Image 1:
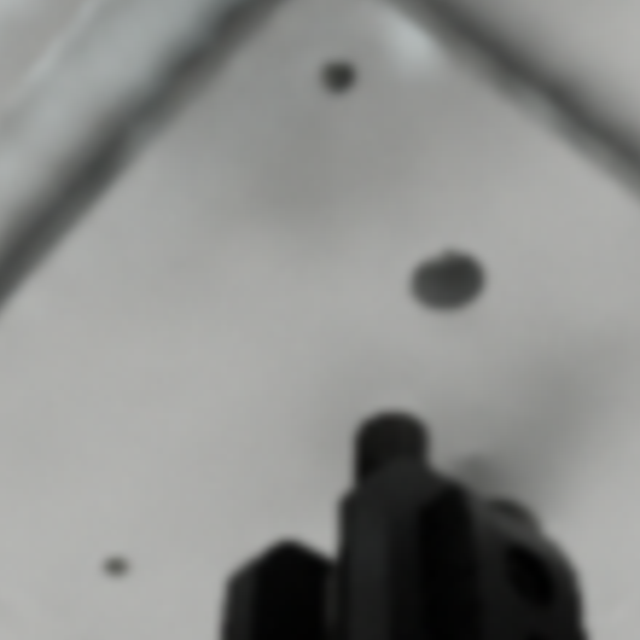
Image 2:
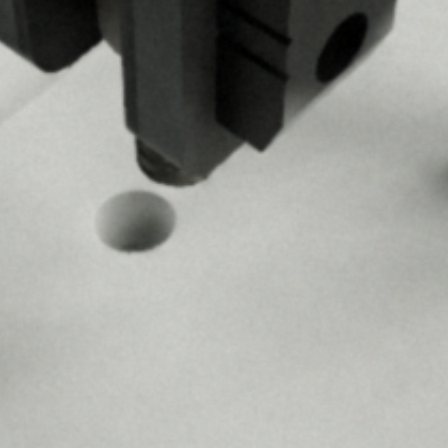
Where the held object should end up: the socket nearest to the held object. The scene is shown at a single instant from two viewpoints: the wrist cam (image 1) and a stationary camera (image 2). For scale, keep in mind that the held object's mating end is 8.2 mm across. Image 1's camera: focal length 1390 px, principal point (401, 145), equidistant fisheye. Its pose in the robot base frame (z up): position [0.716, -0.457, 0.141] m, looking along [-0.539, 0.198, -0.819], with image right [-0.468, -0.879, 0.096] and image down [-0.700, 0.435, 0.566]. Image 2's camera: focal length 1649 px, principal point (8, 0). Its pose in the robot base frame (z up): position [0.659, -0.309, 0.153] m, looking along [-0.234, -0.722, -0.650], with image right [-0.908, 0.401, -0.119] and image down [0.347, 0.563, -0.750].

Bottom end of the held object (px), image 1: (391, 434)
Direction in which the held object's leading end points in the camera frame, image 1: [0.00, -0.58, 0.81]
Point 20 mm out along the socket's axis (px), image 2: (120, 91)
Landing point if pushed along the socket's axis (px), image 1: (377, 322)
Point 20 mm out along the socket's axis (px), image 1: (470, 399)
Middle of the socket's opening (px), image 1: (447, 281)

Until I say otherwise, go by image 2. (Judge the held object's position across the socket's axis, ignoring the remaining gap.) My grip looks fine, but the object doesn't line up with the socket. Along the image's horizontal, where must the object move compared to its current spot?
To the left of it.

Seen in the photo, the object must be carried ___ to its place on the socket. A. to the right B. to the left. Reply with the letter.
B

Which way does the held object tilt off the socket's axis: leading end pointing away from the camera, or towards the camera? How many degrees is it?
Away, 6°
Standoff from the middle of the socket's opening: 19.0 mm
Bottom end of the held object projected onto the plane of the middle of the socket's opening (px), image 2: (187, 280)

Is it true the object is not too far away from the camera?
Yes

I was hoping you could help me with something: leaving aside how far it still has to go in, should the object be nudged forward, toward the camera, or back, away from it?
back
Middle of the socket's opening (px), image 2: (134, 220)
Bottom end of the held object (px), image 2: (178, 157)
